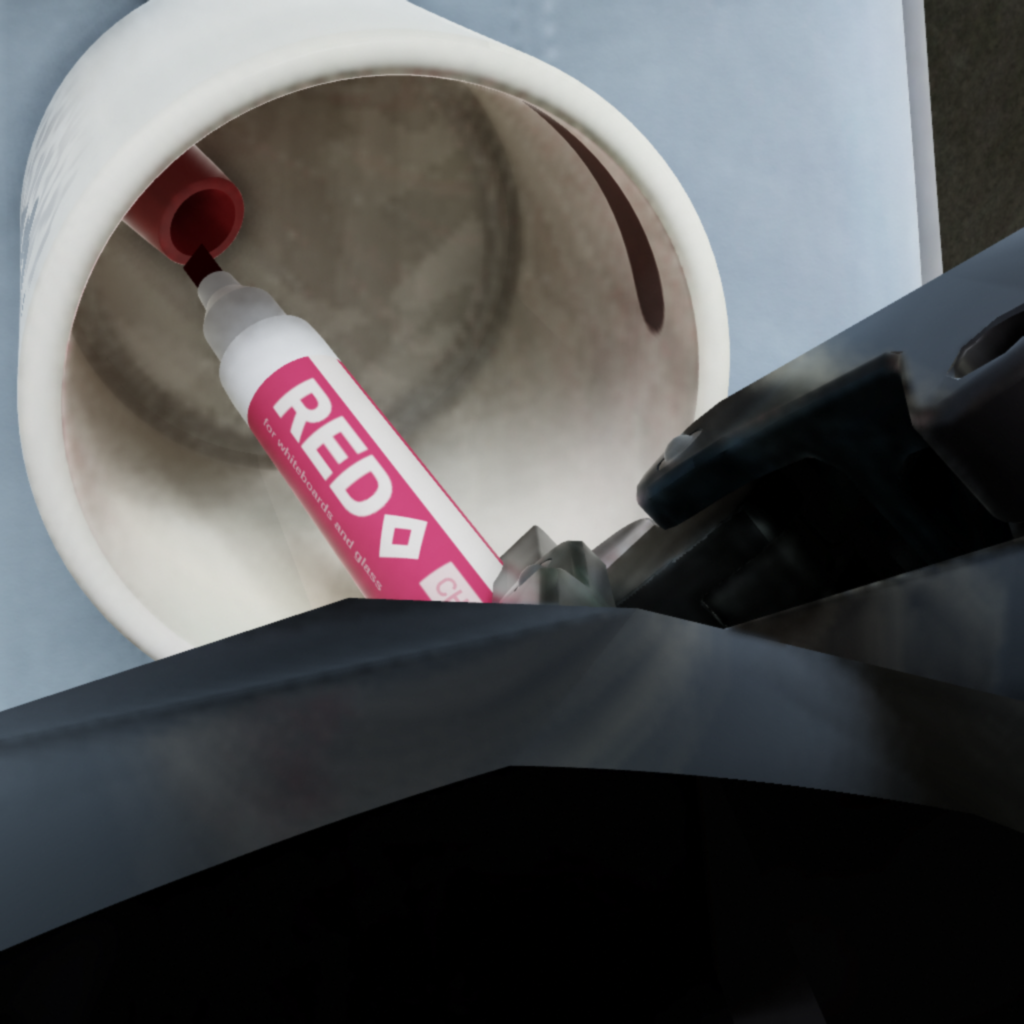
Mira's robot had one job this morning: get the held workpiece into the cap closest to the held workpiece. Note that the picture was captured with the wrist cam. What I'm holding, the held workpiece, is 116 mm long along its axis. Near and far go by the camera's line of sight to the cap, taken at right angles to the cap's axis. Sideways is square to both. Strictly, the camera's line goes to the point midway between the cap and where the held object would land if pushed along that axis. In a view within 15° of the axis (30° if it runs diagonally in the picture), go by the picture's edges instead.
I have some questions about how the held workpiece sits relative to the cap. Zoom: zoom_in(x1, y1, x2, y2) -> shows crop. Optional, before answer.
zoom_in(10, 150, 340, 480)
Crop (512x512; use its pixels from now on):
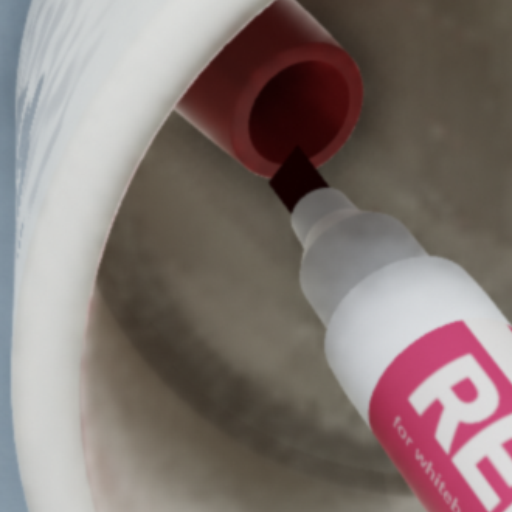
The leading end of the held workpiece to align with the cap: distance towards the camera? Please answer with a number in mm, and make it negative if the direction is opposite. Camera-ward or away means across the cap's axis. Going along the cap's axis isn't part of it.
-7.1
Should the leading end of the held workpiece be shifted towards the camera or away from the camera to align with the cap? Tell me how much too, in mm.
7.1 mm away
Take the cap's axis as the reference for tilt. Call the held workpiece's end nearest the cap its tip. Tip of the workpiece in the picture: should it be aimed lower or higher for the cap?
lower
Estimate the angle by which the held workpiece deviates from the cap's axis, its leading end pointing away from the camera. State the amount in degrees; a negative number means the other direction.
2
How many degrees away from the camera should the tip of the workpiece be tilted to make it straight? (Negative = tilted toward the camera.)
-2°
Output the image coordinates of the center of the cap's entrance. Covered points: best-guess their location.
(299, 113)
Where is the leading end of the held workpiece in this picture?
(291, 165)
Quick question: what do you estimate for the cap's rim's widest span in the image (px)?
116
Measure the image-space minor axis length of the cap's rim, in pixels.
87
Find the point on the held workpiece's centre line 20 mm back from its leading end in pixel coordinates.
(382, 288)
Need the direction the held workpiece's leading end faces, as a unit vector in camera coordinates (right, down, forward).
[-0.56, -0.68, 0.47]
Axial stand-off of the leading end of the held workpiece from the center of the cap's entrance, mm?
11.1 mm
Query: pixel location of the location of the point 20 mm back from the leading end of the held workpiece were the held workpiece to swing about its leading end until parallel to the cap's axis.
(406, 272)
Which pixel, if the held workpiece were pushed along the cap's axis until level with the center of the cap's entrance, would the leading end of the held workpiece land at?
(231, 110)
